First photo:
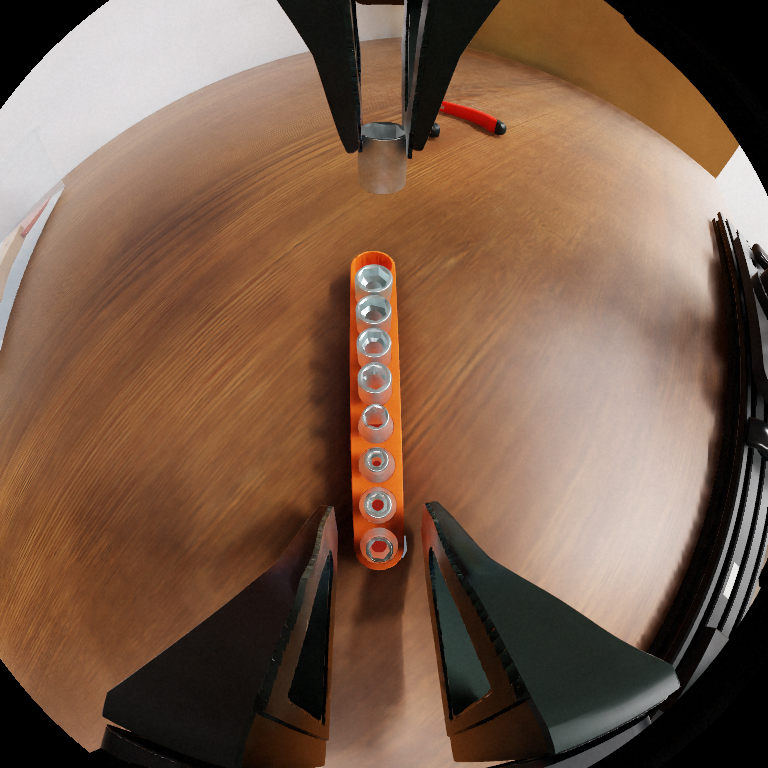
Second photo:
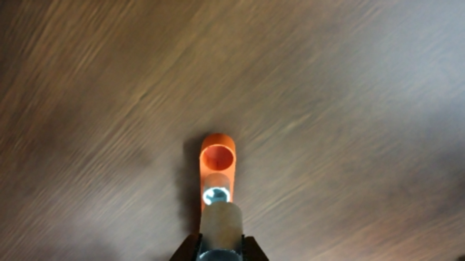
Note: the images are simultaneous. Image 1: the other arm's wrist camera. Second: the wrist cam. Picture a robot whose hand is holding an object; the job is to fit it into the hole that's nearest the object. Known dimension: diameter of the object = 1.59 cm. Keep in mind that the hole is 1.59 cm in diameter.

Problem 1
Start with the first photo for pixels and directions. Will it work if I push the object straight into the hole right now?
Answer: No. Shift the object 3 mm to the left and 2 mm nearer to the camera. Then guide it straight in.
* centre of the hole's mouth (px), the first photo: (372, 265)
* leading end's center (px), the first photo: (381, 182)
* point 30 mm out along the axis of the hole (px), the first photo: (372, 208)
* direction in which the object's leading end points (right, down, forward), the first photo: [-0.03, 0.37, 0.93]
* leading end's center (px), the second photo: (221, 214)
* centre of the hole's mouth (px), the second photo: (217, 158)
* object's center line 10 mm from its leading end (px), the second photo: (221, 236)
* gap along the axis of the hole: 40 mm
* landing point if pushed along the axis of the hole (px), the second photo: (223, 155)
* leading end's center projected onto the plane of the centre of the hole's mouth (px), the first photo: (379, 260)
